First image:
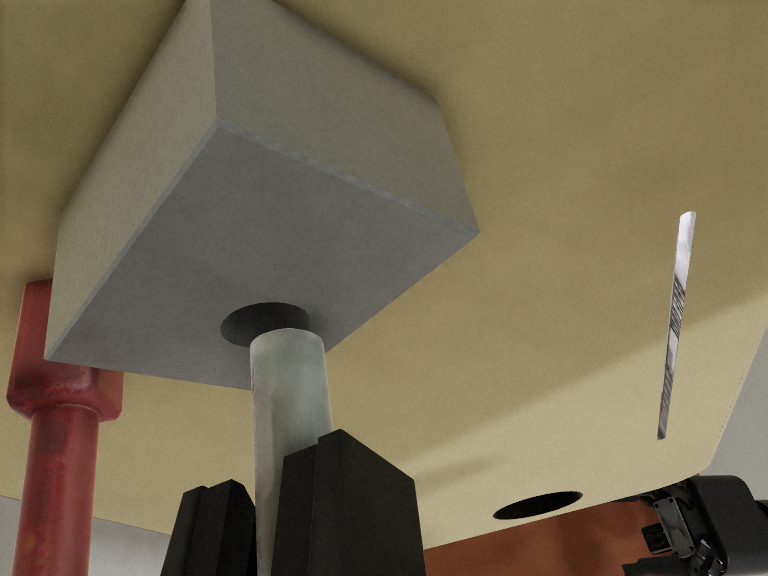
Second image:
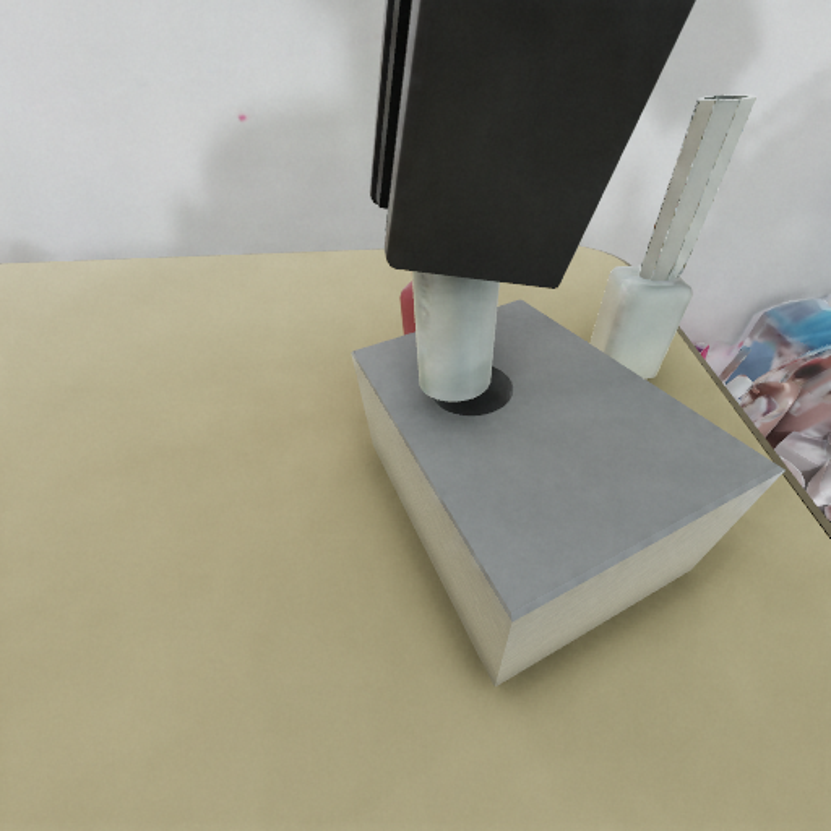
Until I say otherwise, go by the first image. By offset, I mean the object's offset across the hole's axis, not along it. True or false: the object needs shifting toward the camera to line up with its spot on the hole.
True
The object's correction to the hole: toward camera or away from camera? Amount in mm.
Toward camera, 2.0 mm.
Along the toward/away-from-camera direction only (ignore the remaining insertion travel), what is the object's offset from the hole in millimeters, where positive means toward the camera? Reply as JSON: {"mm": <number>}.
{"mm": -2.0}
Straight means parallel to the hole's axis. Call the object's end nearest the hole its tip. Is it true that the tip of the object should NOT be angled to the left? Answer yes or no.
no
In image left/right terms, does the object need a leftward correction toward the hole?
Yes
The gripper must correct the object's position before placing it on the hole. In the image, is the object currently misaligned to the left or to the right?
To the right
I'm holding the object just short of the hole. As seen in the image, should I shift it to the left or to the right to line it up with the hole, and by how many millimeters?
To the left, 3.8 mm
